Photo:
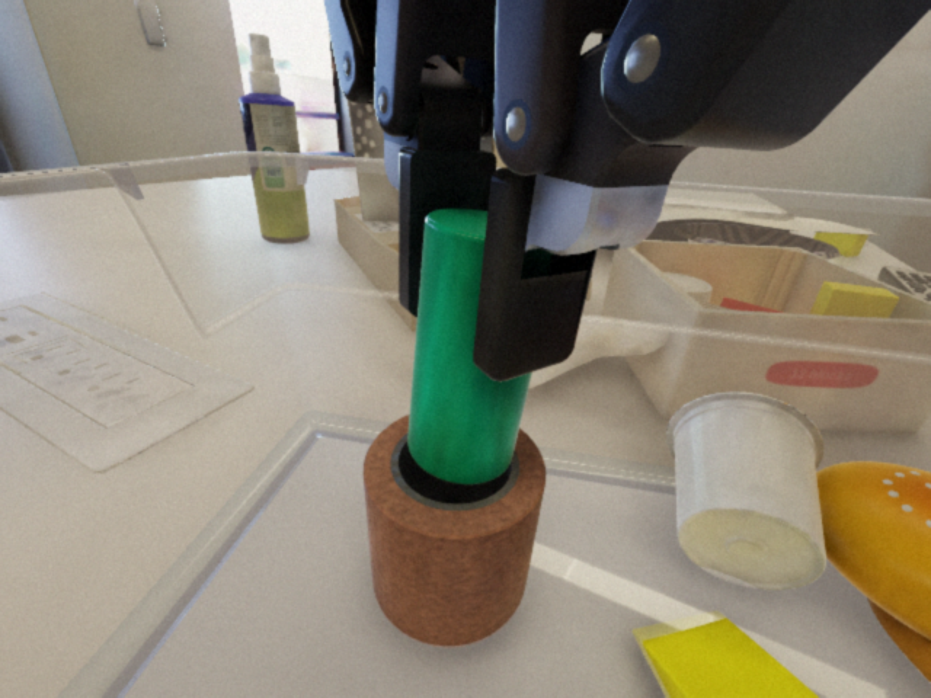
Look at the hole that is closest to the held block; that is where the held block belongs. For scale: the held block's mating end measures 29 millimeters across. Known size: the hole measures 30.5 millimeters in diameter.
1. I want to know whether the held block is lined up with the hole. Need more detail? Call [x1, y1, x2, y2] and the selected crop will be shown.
[340, 300, 590, 550]
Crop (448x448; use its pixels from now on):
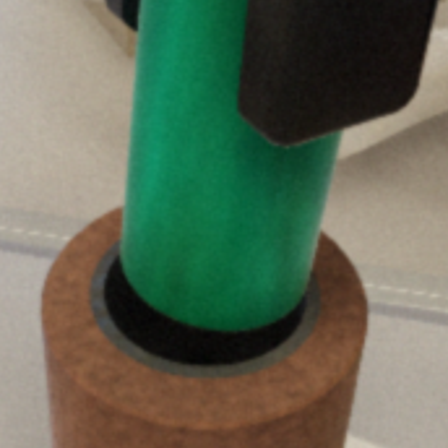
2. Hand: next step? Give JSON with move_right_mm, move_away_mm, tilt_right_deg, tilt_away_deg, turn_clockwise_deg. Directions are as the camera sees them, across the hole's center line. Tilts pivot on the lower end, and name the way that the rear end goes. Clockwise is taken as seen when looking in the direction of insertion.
{"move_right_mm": -1.0, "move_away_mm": -1.8, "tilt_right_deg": -5, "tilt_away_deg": -1, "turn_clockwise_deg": 0}
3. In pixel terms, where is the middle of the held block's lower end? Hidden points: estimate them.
(214, 263)
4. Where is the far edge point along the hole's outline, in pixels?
(209, 222)
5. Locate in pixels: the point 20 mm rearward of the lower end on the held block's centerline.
(233, 152)
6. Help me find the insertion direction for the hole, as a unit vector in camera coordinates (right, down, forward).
[-0.05, 0.88, 0.48]
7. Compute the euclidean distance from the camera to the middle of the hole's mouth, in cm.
12.0 cm
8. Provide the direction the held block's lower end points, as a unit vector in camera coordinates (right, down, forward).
[-0.14, 0.88, 0.46]
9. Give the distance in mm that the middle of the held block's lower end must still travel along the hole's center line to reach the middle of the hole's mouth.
3 mm
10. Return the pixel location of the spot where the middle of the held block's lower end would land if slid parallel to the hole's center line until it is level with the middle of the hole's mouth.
(213, 278)
